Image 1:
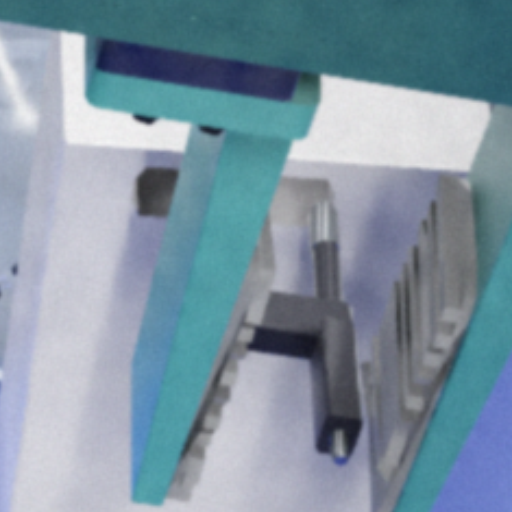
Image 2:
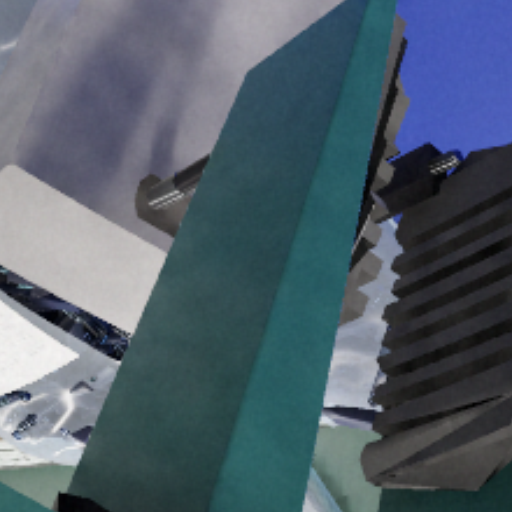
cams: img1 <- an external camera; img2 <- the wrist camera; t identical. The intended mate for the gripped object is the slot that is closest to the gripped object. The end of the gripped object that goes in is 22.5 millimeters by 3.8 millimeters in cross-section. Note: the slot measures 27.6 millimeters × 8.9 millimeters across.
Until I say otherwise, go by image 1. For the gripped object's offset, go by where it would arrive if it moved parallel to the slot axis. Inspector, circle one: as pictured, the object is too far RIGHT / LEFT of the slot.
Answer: Right

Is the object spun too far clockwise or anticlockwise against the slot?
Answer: clockwise

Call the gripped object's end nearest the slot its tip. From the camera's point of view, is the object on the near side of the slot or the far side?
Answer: The near side.

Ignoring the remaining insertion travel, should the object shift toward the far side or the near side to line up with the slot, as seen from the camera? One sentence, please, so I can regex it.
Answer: It should shift toward the far side.
